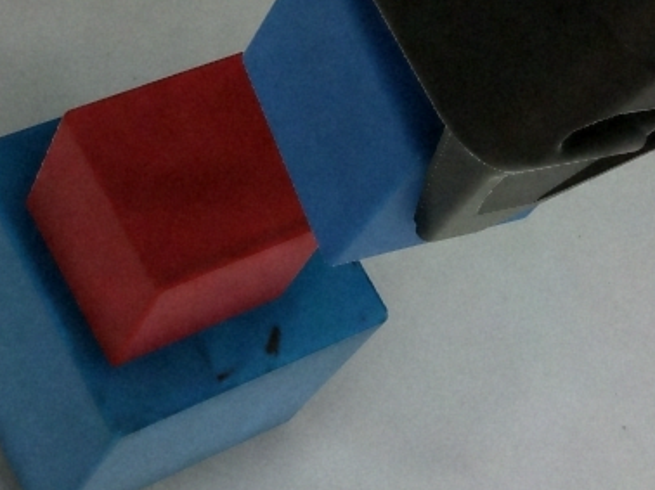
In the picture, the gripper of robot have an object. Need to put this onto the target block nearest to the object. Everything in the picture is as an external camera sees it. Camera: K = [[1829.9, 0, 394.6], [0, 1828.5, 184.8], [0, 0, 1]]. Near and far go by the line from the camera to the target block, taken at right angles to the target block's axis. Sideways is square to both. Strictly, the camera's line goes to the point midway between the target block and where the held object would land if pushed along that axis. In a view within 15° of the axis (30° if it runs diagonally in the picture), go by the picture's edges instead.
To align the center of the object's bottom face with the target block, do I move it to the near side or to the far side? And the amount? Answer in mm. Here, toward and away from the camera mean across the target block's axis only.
1 mm to the far side
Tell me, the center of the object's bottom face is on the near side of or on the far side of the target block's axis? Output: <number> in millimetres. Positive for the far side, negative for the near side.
-1
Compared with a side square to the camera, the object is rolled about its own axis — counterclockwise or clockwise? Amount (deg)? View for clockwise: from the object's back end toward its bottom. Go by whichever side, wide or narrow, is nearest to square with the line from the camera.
33° clockwise
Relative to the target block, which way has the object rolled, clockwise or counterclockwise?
clockwise
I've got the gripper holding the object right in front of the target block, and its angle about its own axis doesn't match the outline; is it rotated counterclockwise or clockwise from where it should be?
It's rotated 8° clockwise from where it should be.
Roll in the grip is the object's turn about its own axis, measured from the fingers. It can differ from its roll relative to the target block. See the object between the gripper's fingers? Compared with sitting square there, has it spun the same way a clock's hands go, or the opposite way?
It has spun the same way as a clock's hands, by 6°.
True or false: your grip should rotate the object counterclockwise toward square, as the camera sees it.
True
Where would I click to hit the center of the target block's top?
[205, 164]
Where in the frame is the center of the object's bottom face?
[384, 139]
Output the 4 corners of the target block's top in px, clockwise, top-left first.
[61, 109], [247, 47], [344, 217], [159, 292]
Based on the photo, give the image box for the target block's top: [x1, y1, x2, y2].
[61, 47, 344, 292]
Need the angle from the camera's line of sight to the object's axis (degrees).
36
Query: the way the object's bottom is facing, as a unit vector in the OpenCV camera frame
[-0.37, 0.43, 0.82]
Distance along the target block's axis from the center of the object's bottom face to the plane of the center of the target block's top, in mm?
30 mm
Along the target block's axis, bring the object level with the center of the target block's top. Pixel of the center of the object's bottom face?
[305, 239]
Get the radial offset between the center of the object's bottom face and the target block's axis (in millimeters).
17
